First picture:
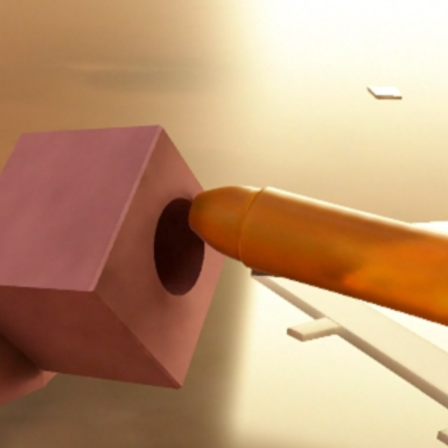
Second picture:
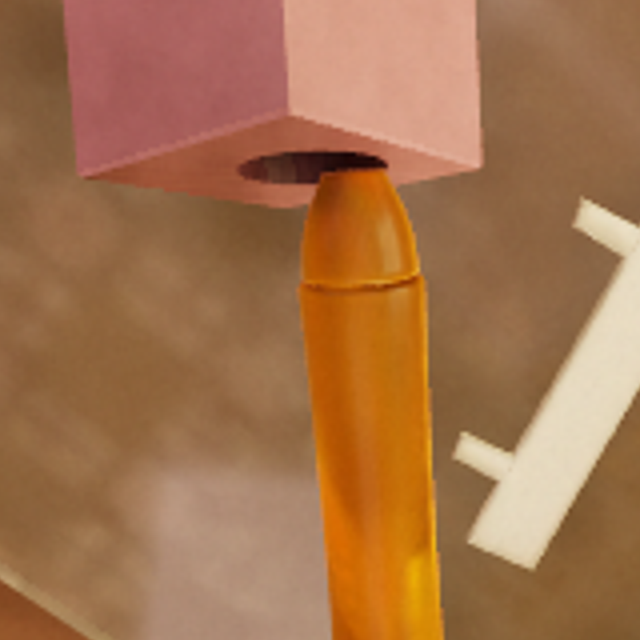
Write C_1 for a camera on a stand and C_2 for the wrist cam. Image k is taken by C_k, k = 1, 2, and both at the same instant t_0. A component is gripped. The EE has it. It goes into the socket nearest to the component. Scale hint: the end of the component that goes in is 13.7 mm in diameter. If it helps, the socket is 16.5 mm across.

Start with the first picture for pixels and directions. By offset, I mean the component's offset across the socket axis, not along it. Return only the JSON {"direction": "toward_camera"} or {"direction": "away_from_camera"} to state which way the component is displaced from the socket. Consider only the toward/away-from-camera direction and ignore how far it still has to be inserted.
{"direction": "away_from_camera"}
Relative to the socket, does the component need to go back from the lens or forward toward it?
Forward toward the lens, 2.8 mm.
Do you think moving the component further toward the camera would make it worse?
No
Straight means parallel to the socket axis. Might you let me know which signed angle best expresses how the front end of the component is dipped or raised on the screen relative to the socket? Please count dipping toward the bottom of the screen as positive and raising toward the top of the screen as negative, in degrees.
-13.6°
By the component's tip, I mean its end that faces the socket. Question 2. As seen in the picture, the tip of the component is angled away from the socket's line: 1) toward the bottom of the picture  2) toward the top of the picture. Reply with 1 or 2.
2
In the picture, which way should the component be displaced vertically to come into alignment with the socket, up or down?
Down
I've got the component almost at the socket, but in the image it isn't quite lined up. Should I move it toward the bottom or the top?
bottom
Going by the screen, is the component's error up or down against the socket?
The error is up on the screen.
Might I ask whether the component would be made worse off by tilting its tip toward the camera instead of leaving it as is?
Yes
